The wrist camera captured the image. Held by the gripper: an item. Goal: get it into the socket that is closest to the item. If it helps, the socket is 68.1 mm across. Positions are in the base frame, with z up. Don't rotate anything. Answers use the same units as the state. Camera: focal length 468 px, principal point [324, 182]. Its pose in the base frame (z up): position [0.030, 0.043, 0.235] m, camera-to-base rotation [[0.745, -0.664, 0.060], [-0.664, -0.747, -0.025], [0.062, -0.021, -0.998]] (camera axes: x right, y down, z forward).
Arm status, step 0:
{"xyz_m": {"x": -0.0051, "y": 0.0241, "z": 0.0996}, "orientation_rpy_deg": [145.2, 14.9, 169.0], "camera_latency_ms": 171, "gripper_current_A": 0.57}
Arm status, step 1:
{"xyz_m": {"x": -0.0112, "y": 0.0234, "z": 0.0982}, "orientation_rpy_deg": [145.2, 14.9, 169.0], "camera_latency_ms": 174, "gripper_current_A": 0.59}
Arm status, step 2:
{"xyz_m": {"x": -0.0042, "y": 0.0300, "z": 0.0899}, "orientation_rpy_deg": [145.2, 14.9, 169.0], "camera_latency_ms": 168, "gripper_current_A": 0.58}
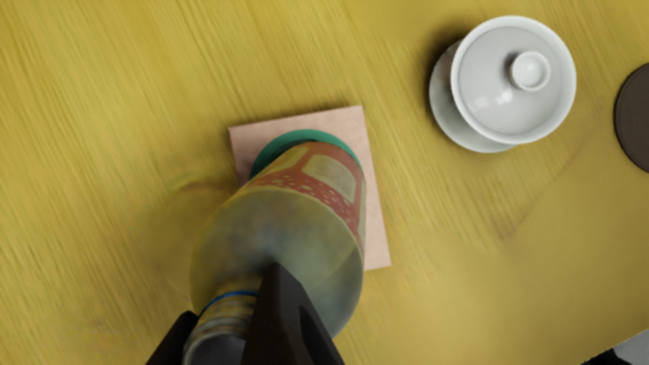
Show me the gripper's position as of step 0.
{"x": -0.0051, "y": 0.0241, "z": 0.0996}
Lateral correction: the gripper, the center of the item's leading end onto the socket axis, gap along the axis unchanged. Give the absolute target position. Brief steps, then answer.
Now at {"x": -0.0042, "y": 0.0300, "z": 0.0899}
Move by {"x": -0.0030, "y": 0.0052, "z": 0.0000}
x: -0.0042 - 0.0030 = -0.0072
y: 0.0300 + 0.0052 = 0.0352
z: 0.0899 + 0.0000 = 0.0899
Answer: {"x": -0.0072, "y": 0.0352, "z": 0.0899}
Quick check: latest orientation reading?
[145.2, 14.9, 169.0]
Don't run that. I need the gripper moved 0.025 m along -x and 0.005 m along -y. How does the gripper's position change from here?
{"x": -0.0250, "y": -0.0050, "z": 0.0000}
